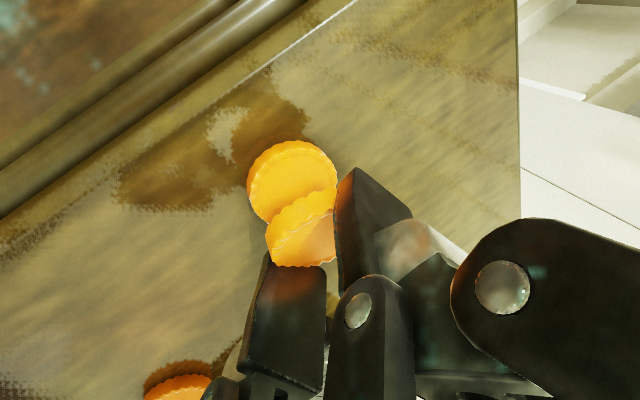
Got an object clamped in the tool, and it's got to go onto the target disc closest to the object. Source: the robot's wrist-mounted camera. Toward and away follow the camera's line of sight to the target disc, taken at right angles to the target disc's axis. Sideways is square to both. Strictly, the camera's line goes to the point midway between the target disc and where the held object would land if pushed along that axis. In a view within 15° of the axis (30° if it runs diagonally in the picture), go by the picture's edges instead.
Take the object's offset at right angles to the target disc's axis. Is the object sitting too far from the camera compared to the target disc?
No

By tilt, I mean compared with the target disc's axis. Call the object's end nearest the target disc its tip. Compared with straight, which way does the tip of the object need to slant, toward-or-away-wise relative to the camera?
Away from the camera

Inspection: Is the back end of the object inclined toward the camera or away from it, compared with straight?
The back end is inclined 17.8° away from the camera.
